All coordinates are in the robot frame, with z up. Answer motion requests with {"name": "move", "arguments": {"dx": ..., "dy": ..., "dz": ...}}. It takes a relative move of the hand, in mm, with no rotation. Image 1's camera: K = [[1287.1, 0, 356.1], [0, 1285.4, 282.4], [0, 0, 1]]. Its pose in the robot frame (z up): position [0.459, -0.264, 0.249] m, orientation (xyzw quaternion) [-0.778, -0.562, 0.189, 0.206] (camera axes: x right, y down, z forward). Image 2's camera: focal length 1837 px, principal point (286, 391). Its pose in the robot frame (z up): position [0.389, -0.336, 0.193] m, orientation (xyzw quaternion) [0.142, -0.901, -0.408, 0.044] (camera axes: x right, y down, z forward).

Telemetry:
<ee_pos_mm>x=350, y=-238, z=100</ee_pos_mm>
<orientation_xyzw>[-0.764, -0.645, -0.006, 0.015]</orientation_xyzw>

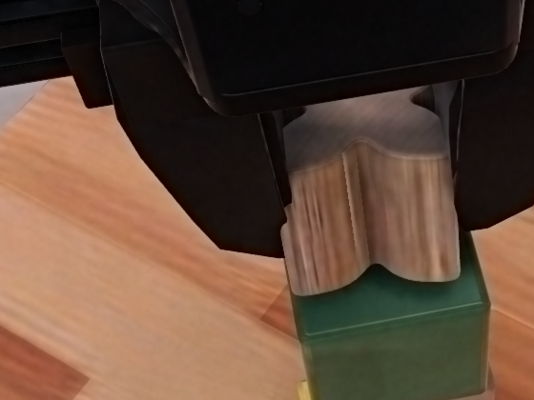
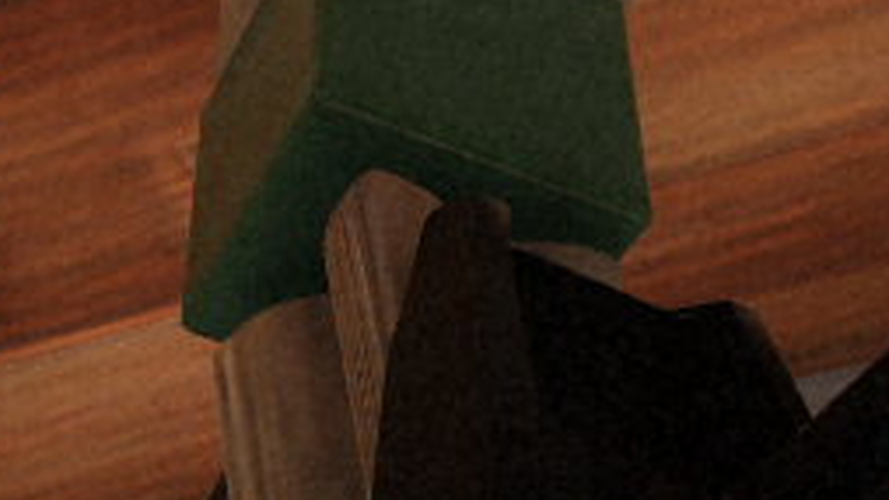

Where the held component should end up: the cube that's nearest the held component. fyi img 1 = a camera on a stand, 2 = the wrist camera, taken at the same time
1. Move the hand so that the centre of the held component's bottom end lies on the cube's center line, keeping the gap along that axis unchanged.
{"name": "move", "arguments": {"dx": 0, "dy": 0, "dz": 0}}
